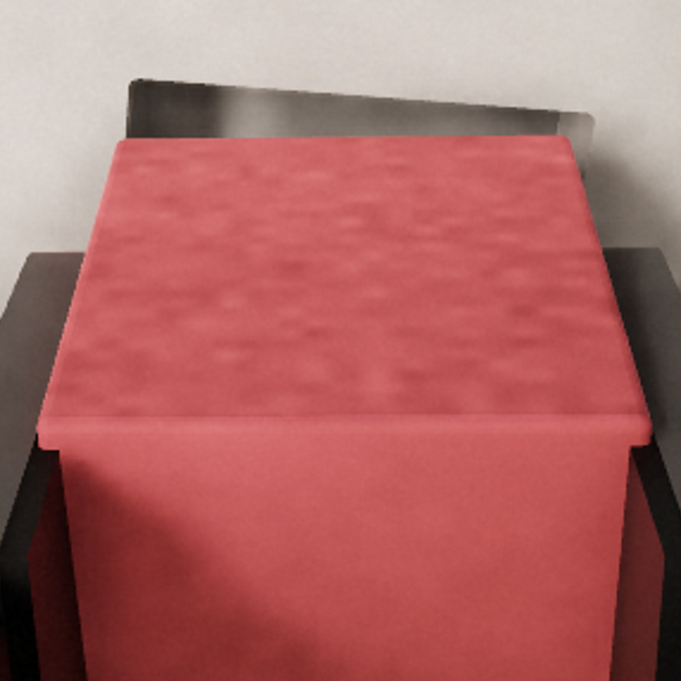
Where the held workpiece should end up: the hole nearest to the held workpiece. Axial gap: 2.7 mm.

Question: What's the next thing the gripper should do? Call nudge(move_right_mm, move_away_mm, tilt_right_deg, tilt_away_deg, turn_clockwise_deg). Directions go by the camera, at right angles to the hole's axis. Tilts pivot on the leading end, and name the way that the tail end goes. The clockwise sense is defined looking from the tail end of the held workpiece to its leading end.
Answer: nudge(-0.1, -0.3, 5, -5, 7)
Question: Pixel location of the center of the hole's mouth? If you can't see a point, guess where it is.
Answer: [340, 303]
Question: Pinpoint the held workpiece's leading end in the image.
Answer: [344, 322]
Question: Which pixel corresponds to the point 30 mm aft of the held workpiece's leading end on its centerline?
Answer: [345, 590]
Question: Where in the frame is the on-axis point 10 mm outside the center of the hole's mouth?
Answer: [349, 366]
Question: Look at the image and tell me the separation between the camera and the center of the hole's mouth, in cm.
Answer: 12.9 cm
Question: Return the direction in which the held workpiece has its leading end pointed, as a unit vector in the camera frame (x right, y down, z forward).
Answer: [0.02, -0.44, 0.90]
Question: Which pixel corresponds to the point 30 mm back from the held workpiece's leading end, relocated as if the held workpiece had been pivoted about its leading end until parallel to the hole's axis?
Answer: [378, 557]
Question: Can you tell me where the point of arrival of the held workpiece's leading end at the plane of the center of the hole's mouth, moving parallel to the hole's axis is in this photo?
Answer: [341, 306]
